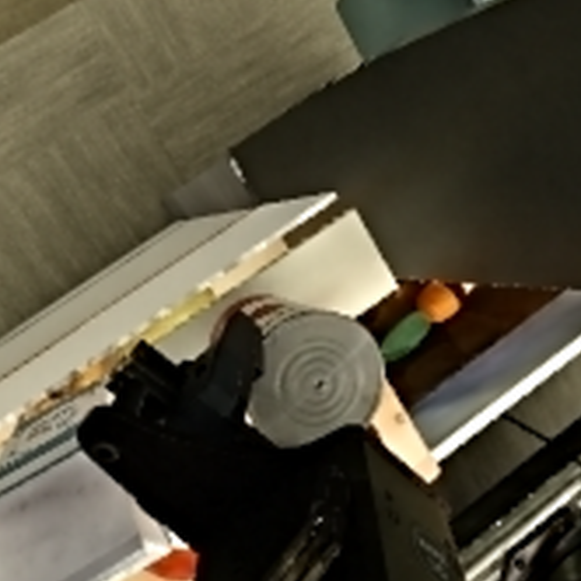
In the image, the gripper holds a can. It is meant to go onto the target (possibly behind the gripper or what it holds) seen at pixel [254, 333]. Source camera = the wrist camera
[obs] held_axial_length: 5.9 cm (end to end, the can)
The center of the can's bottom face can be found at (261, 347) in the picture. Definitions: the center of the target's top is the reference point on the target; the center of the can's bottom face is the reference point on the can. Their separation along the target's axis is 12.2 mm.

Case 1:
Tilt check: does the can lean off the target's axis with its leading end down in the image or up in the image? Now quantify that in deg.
down, 0.9 deg
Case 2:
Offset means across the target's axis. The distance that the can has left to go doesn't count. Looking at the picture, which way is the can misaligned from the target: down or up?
Down
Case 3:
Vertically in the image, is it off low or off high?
Low
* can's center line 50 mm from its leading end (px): (305, 377)
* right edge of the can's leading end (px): (311, 344)
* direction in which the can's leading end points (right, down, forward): [-0.26, -0.12, 0.96]
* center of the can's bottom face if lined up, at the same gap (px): (262, 339)
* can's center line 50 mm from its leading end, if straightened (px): (303, 380)
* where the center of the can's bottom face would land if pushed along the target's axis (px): (253, 341)
